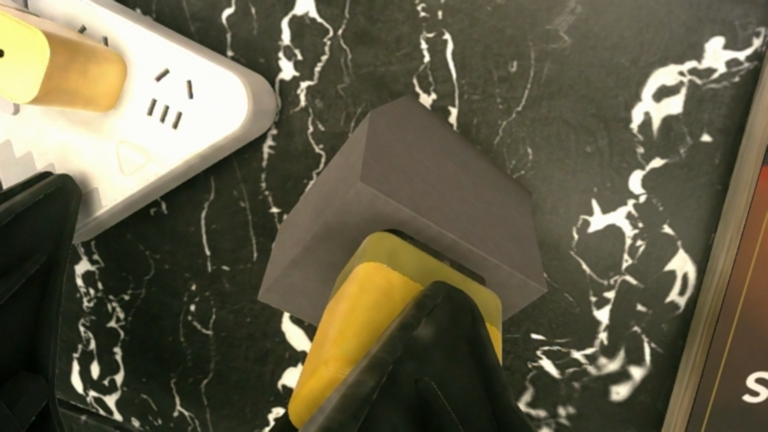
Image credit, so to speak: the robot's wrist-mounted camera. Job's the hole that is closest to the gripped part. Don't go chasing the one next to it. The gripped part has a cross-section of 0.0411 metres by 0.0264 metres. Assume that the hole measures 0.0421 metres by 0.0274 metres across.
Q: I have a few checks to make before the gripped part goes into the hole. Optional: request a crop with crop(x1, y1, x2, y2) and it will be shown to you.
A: crop(280, 50, 620, 390)
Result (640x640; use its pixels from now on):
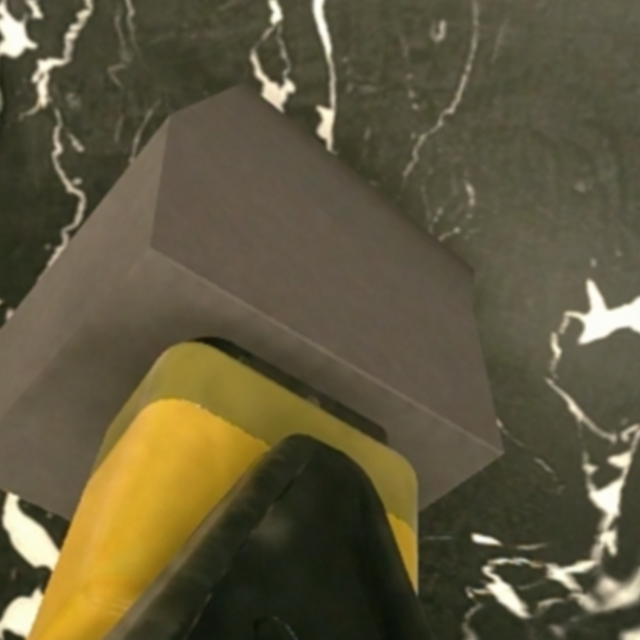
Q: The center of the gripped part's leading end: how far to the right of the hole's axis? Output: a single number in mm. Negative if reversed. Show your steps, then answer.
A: Leading end at (273, 384), hole at (256, 428)
Gap along the axis ≈ 4.3 mm
Pushed straight in, it lands at (273, 365)
Its miss has a component of 16.5 px to the right
Scale that way ≈ 6.04 px/mm
Offset = 16.5 / 6.04 = 2.7 mm
=> 2.7
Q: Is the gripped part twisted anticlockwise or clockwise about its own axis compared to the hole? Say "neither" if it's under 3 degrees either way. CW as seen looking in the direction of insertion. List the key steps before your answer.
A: Across its leading end, its midline runs from (235, 362) to (311, 406)
Matched to the hole, that would run from (237, 359) to (308, 409)
So it's rolled about 6° anticlockwise
=> anticlockwise
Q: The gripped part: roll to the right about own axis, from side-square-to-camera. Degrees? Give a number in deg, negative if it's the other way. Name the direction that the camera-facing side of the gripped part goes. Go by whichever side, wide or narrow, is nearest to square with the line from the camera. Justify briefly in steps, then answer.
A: Across its leading end, its midline runs from (235, 362) to (311, 406)
Square to the camera, that would run from (229, 375) to (317, 393)
So it's rolled about 24° to the right
=> 24
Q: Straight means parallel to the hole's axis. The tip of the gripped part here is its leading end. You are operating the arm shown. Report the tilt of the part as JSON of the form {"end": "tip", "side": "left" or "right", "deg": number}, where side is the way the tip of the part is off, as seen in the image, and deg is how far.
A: {"end": "tip", "side": "right", "deg": 7}
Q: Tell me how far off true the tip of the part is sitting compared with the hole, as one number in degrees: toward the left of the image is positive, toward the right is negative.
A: -7°
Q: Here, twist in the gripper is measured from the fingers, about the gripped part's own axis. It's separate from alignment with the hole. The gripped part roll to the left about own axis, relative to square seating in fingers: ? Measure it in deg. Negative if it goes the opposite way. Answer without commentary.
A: 8
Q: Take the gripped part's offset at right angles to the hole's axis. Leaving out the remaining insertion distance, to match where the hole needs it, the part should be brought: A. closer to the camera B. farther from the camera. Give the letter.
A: B
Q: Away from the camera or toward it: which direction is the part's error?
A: Toward the camera.
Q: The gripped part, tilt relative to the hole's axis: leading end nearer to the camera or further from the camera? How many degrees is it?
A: further, 7 degrees
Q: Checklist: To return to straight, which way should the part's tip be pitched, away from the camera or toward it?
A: The tip should be pitched 7° toward the camera.
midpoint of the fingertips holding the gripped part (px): (179, 498)
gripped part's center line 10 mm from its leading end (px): (265, 425)
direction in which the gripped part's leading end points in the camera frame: [0.18, -0.55, 0.81]
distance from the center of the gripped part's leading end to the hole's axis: 15.4 mm
